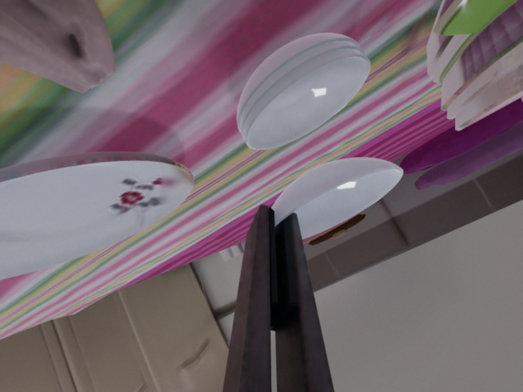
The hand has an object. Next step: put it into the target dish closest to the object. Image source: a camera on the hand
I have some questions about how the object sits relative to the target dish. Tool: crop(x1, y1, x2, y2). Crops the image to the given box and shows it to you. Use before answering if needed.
crop(90, 10, 400, 320)
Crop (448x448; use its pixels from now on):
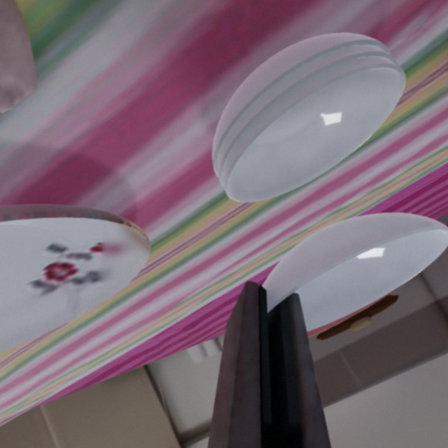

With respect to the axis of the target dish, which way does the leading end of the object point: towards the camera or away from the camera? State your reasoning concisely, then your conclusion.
If it were straight, the object would be seen about 83° from end-on
It's seen about 70° from end-on
Its tail end leans 83 - 70 = 13° towards the camera, so its leading end points away from the camera
=> Away
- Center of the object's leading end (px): [325, 249]
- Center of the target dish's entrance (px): [312, 146]
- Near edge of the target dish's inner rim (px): [296, 105]
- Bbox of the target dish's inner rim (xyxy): [229, 69, 400, 200]
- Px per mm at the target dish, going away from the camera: 0.9
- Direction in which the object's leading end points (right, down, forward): [-0.39, -0.84, 0.38]
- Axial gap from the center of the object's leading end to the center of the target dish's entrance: 38.2 mm
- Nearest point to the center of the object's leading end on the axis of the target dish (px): [362, 228]
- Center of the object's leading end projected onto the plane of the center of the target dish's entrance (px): [277, 167]
